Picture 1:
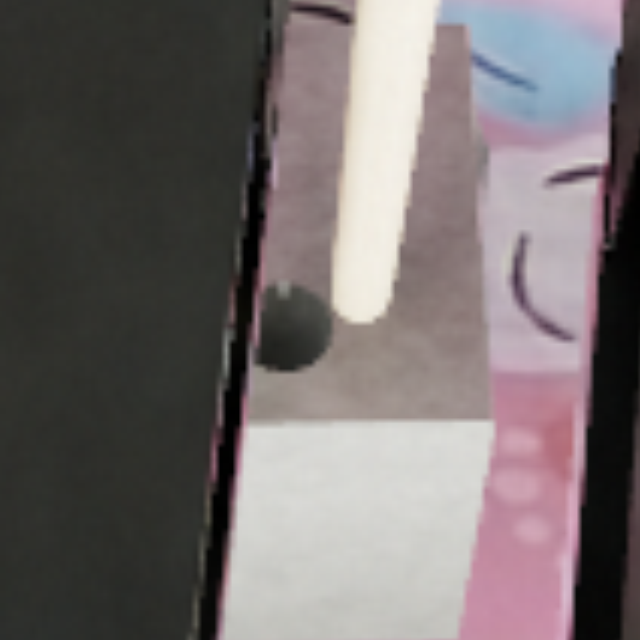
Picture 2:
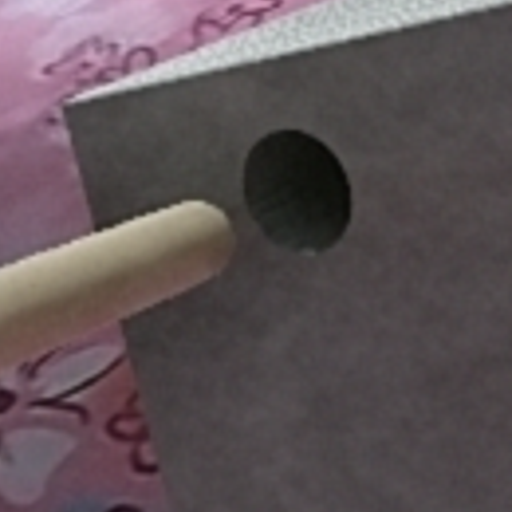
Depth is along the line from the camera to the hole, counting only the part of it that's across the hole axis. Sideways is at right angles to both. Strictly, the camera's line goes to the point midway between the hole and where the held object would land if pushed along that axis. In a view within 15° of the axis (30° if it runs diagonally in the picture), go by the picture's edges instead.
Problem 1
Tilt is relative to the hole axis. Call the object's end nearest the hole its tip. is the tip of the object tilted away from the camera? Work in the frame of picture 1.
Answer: yes

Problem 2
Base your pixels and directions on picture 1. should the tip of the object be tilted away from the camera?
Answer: no

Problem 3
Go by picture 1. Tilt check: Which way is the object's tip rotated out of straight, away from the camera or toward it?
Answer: The tip is rotated 3.6° away from the camera.

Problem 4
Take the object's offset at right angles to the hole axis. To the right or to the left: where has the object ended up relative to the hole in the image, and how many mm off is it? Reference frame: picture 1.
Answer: To the right, 6 mm

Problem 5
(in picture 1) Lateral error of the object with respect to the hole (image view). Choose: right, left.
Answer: Right

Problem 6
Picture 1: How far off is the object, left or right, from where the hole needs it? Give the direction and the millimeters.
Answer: 6 mm right

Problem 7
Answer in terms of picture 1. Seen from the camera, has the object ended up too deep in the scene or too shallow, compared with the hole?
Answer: Too deep

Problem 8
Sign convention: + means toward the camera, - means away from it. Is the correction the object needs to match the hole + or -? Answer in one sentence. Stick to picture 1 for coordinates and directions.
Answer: The correction is +.
